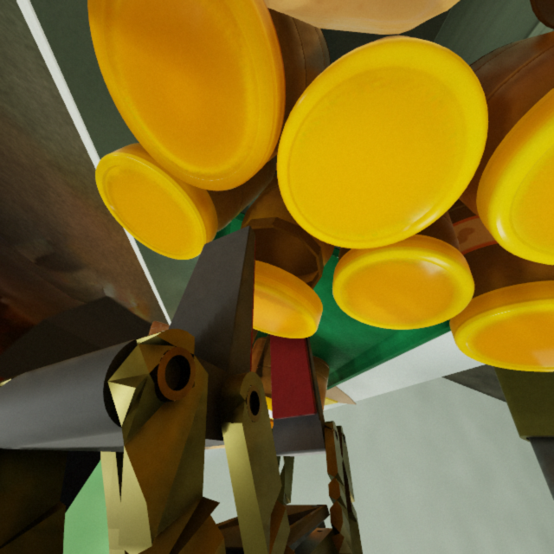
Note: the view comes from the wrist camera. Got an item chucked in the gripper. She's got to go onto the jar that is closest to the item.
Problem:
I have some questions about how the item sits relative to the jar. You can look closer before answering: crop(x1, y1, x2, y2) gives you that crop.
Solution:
crop(210, 170, 390, 350)
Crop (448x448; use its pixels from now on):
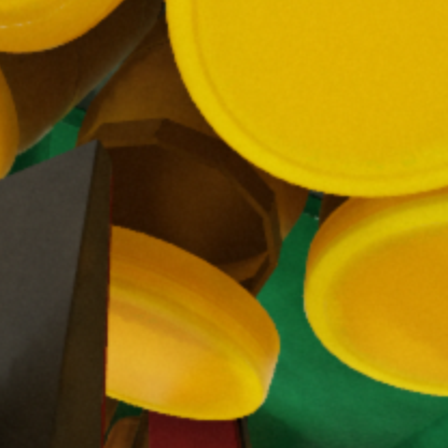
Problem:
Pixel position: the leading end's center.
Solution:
(138, 314)
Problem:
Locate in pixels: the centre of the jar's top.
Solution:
(156, 240)
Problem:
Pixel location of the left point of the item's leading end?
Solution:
(7, 259)
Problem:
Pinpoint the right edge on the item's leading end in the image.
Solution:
(267, 369)
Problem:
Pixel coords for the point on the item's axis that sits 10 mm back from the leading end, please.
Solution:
(120, 357)
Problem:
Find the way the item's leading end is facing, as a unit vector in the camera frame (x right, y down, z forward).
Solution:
[0.32, -0.79, 0.51]
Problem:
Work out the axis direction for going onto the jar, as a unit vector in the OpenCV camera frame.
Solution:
[0.30, -0.71, 0.64]
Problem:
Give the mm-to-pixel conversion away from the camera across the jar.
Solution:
3.1
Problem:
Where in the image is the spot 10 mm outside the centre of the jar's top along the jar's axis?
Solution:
(142, 273)
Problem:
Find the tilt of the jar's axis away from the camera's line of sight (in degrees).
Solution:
47.9 deg
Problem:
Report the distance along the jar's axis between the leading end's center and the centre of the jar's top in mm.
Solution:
15.7 mm
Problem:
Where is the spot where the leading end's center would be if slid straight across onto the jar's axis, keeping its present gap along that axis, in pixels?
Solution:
(132, 293)
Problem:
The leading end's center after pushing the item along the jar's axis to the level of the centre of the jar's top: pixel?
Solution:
(161, 261)
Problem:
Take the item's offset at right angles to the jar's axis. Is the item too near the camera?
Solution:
No
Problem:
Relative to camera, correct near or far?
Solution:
Near
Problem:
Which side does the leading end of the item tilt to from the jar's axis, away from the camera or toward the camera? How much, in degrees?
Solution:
Toward, 8.9 deg
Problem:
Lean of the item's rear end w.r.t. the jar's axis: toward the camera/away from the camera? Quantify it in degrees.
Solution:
Away, 8.9 deg
